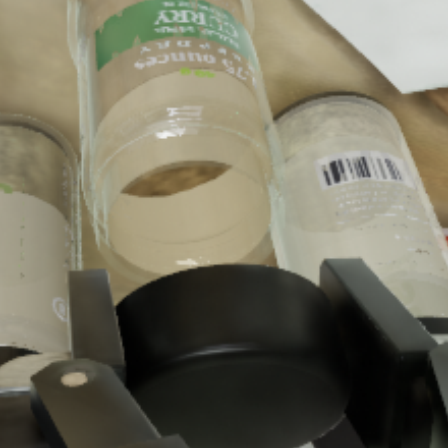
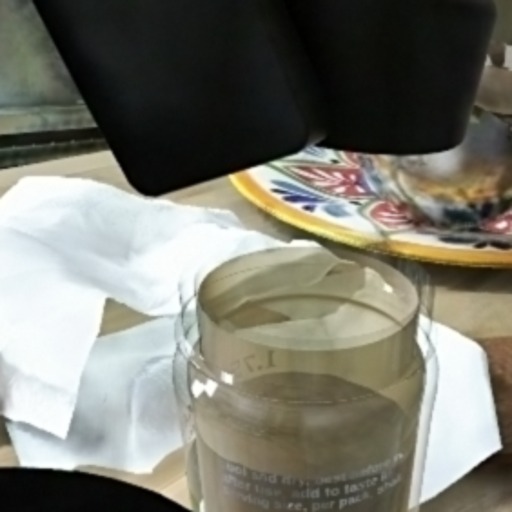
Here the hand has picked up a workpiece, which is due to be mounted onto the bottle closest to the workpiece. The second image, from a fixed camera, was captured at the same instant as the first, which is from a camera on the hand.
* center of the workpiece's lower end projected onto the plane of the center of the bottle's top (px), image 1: (199, 226)
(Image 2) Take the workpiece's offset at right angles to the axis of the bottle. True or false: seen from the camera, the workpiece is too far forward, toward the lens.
False
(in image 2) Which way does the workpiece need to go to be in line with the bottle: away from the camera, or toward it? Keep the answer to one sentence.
It needs to go toward the camera.
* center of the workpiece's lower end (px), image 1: (215, 330)
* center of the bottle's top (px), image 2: (312, 279)
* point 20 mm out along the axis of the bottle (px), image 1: (201, 307)
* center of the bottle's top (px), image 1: (189, 228)
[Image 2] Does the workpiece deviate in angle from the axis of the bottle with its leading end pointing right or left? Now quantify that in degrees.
5.8 deg left
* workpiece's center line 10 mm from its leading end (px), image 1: (223, 380)
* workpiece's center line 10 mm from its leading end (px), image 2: (323, 14)
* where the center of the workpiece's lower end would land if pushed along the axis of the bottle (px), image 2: (313, 274)
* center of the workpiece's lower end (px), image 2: (314, 98)
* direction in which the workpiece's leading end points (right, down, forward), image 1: [-0.03, -0.78, 0.62]
